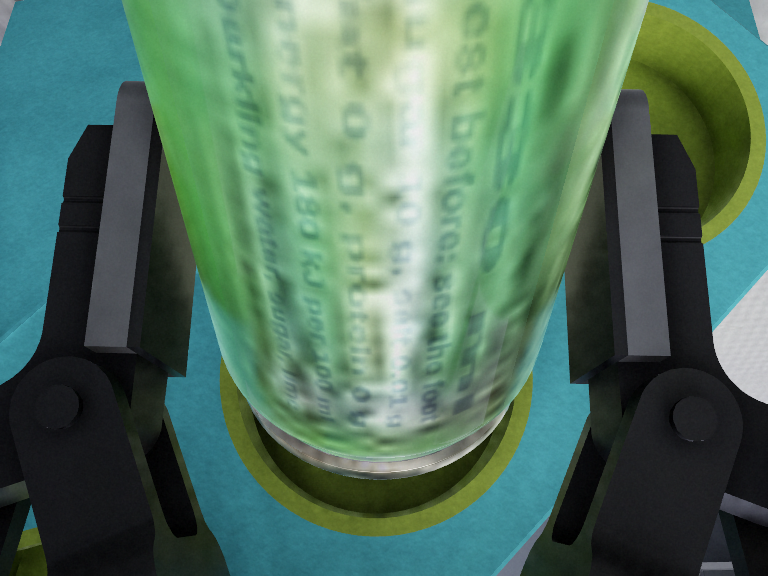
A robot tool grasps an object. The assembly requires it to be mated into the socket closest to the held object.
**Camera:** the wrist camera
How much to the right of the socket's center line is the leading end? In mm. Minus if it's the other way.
0.3
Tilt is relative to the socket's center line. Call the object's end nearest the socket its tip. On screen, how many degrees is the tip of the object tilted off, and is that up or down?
24.6°, down
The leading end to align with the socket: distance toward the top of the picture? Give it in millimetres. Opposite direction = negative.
-2.4
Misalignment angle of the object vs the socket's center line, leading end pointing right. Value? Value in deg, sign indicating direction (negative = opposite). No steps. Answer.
0.3
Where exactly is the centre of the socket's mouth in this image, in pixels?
(376, 372)
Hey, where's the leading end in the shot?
(379, 349)
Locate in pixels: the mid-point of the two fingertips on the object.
(382, 133)
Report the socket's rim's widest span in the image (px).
280
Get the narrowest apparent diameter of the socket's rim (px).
277
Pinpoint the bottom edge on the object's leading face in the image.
(379, 480)
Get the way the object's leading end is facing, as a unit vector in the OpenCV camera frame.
[-0.01, 0.62, 0.78]
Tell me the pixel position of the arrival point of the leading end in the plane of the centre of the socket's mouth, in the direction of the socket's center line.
(378, 360)
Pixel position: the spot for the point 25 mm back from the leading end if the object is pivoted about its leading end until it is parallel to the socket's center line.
(381, 324)
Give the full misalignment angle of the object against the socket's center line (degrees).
24.6
